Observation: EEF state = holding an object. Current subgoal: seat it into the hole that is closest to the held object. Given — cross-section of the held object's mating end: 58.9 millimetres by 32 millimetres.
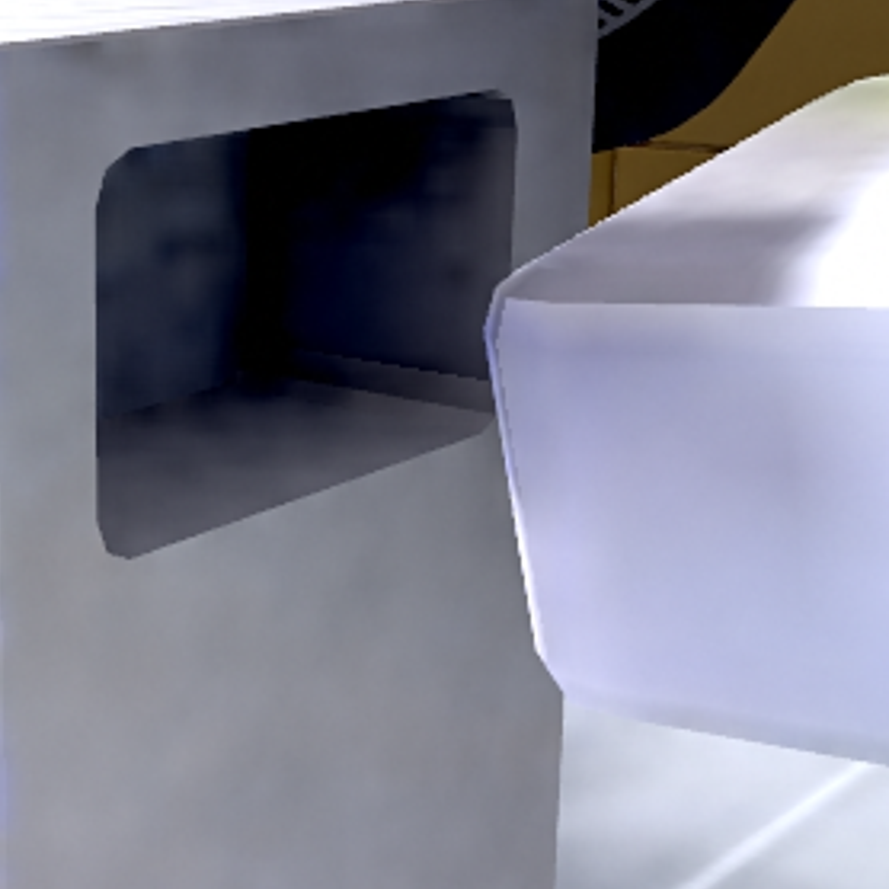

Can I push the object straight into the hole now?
No. Tilt the object's tail end 6° toward the bottom of the picture and 3° further from the camera, pivoting on its leading end. Twist it 10° clockwise, as seen from its tail end. Then push it straight in.
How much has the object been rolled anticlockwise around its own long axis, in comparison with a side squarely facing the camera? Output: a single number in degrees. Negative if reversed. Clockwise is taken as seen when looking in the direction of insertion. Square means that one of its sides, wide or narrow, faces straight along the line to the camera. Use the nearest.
21
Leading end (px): (682, 366)
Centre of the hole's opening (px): (326, 307)
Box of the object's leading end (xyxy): [456, 90, 858, 687]
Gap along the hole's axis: 33.4 mm
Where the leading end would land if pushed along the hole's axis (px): (325, 312)
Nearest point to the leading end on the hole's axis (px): (682, 360)
